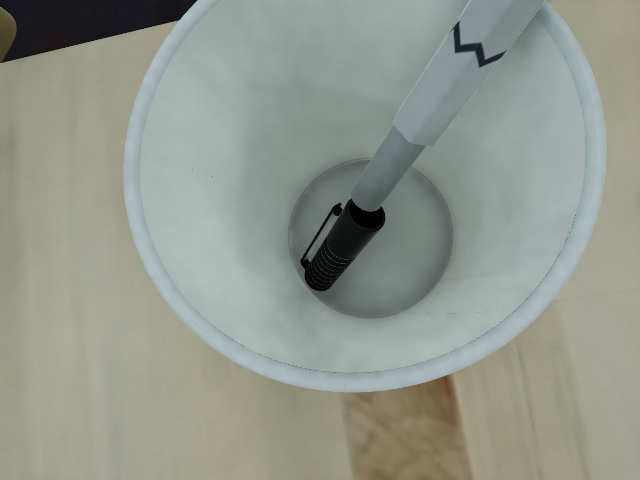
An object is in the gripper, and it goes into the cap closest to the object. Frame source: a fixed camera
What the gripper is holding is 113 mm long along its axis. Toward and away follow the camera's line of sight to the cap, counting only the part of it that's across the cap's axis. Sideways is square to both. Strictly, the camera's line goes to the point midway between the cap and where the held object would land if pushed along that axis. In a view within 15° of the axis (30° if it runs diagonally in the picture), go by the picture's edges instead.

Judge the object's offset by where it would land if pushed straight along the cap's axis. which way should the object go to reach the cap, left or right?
right
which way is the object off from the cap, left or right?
left
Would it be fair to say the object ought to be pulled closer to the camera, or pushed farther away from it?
pushed
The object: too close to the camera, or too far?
Too close
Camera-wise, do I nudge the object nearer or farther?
farther
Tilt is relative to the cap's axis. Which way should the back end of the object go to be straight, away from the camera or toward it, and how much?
Toward the camera, 4 degrees.
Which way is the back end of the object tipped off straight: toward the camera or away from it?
The back end is tipped away from the camera.
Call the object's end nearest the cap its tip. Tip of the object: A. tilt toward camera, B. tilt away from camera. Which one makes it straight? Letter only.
B
